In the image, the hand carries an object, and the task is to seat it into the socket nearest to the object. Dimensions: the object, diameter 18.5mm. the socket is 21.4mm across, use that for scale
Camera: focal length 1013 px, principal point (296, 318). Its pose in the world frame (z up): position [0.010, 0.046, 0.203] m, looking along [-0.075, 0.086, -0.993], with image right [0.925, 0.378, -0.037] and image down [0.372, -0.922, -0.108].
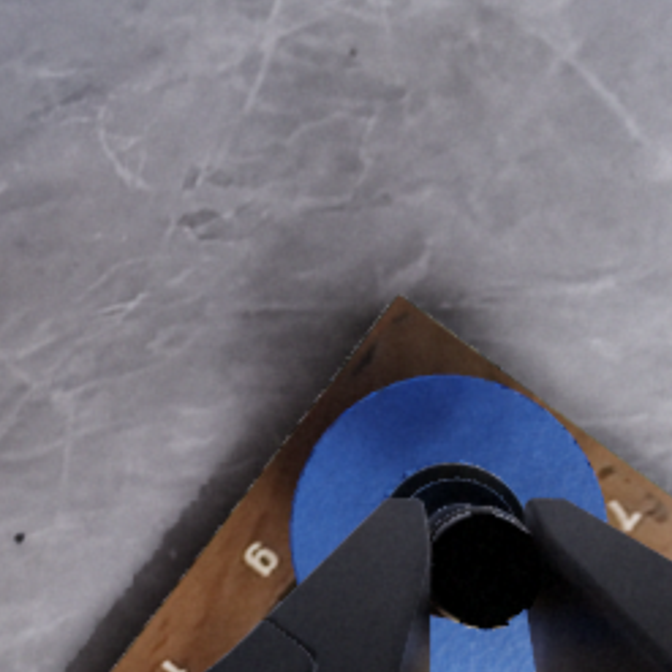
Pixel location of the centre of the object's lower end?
(451, 538)
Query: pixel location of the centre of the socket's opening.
(448, 533)
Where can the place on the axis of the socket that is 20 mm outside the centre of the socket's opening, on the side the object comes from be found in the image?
(466, 550)
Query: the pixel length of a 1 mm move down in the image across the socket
7.0
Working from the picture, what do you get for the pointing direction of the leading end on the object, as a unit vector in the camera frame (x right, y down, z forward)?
[0.04, 0.11, 0.99]
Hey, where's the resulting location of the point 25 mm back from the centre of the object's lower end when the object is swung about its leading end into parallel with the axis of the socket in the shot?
(481, 566)
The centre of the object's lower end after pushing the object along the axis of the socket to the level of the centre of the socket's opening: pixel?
(432, 520)
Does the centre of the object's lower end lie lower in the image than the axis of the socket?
no
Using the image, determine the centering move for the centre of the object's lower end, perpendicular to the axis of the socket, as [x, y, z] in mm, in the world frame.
[2.9, -0.9, 0.0]
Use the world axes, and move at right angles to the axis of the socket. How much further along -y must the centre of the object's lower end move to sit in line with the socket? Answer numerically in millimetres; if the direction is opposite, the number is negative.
0.9
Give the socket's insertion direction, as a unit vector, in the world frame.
[0.00, 0.00, -1.00]
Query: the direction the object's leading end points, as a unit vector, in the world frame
[0.00, 0.00, -1.00]
